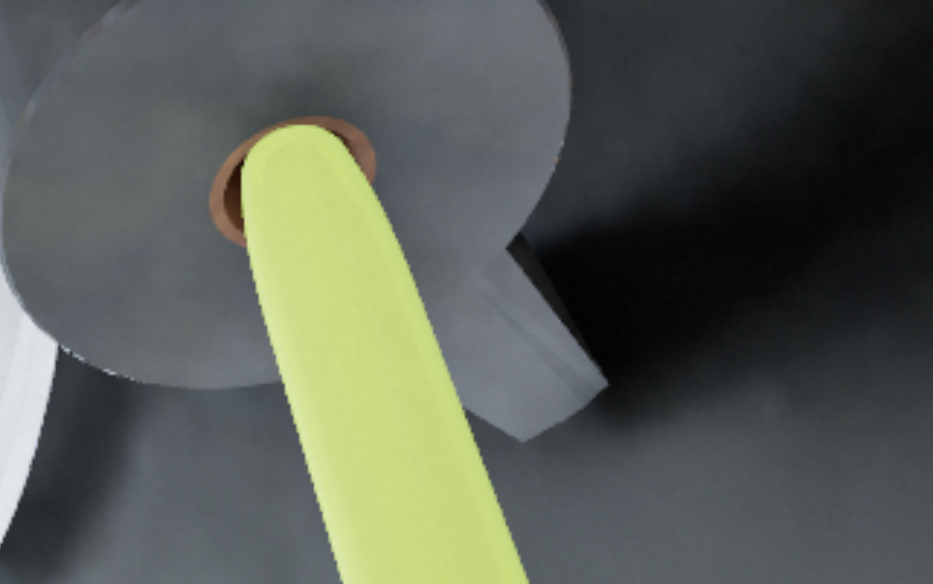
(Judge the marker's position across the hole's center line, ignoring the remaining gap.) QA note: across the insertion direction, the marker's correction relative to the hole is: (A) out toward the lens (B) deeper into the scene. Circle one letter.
B
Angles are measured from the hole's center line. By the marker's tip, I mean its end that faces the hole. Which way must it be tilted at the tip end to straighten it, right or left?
left
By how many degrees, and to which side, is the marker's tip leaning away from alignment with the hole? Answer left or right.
5 degrees, right
